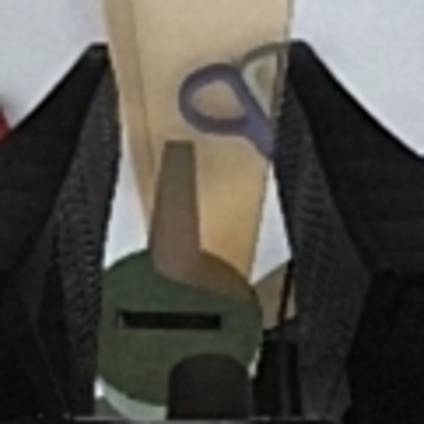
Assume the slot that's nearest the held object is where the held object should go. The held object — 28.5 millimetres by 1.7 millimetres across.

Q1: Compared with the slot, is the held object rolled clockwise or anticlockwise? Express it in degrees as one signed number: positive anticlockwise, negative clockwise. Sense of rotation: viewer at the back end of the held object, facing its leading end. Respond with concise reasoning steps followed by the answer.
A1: Across its leading end, its midline runs from (156, 270) to (247, 298)
Matched to the slot, that would run from (153, 283) to (249, 285)
So it's rolled about 18° clockwise
Answer: -18
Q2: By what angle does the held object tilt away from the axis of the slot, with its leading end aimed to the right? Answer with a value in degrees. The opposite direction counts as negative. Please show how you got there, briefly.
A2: Leading end at (201, 285)
50 mm back along its center line: (198, 220)
If it were straight, that would be at (200, 197)
The difference has a component of 3.8 px to the left
At about 4.28 px/mm, that's 3.8 / 4.28 = 0.9 mm
Its back end leans asin(0.9 / 50) = 1° that way, so its leading end points to the right
Answer: 1
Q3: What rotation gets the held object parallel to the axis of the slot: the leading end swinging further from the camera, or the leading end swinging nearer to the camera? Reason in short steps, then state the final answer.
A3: If it were straight, the held object would be seen about 25° from end-on
It's seen about 18° from end-on
Its back end leans 25 - 18 = 7° nearer to the camera, so its leading end points further from the camera
Answer: nearer
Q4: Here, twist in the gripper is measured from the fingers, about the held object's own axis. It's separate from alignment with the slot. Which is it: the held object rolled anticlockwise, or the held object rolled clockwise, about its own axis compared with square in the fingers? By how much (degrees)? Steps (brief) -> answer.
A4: Across its leading end, its midline runs from (156, 270) to (247, 298)
Square in the fingers, that would run from (153, 284) to (249, 284)
So it's rolled about 19° clockwise
Answer: clockwise, 19°
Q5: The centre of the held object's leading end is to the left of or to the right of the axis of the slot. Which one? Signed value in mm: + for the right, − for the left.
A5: 10.2
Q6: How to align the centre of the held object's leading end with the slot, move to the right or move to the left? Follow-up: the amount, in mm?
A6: left, 10.2 mm
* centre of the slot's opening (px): (170, 321)
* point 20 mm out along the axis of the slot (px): (167, 296)
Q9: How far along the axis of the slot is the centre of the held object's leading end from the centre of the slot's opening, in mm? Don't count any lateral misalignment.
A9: Unclear from this far: probably 5 to 27 mm. A closer look would help.
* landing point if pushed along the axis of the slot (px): (201, 310)
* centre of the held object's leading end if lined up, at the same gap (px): (167, 296)
